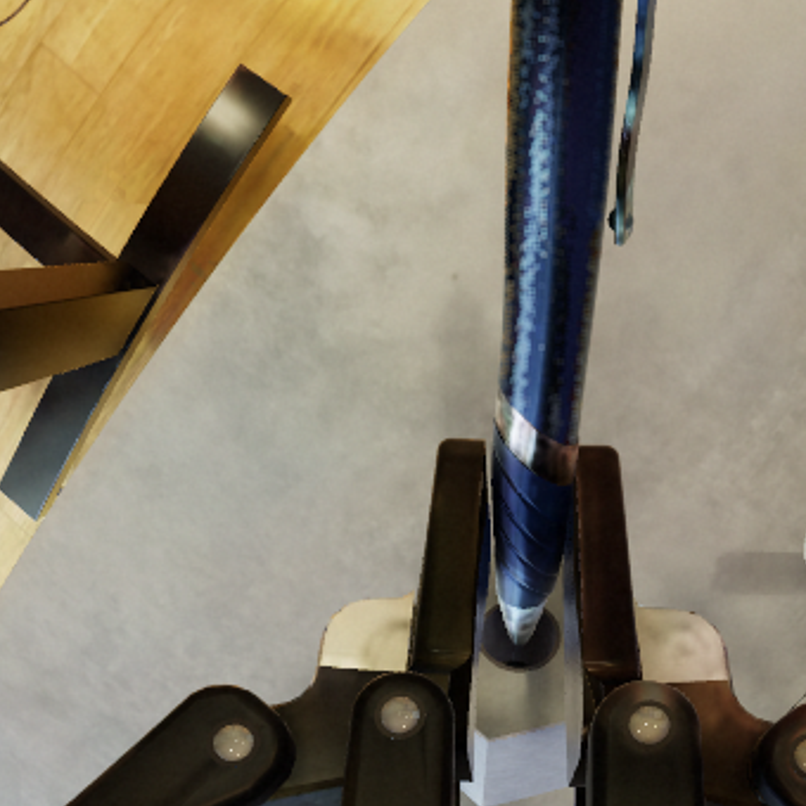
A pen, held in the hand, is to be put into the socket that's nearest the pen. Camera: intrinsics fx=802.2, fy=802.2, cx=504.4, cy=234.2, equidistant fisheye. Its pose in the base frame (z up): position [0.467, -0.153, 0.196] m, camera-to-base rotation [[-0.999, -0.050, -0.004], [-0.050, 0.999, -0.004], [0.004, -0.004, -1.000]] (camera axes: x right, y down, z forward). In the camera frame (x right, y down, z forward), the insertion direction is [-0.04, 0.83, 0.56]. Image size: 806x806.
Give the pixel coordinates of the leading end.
(519, 639)
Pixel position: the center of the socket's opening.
(518, 634)
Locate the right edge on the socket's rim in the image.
(556, 639)
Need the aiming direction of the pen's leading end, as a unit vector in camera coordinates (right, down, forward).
[-0.04, 0.89, 0.45]
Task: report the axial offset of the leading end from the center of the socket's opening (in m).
0.0015
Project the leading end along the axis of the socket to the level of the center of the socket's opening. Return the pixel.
(519, 642)
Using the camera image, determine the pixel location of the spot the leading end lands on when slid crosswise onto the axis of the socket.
(519, 631)
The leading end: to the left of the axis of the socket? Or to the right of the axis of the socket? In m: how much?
0.0003 m right
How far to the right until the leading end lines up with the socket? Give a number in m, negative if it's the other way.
-0.0003
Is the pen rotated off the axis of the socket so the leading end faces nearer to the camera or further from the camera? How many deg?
7° nearer
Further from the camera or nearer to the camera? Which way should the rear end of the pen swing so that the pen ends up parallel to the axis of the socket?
Nearer
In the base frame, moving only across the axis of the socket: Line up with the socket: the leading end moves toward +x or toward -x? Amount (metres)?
0.0001 m +x
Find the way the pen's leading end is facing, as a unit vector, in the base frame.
[-0.01, 0.89, -0.45]
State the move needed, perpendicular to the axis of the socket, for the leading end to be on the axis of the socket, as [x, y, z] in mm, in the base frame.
[0.1, -0.9, -1.3]
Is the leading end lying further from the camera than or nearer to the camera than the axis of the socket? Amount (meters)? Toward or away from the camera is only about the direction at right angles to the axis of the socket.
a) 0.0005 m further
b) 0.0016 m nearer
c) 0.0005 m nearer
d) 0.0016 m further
b
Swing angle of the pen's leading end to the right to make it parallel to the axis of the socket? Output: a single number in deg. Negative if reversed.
-1
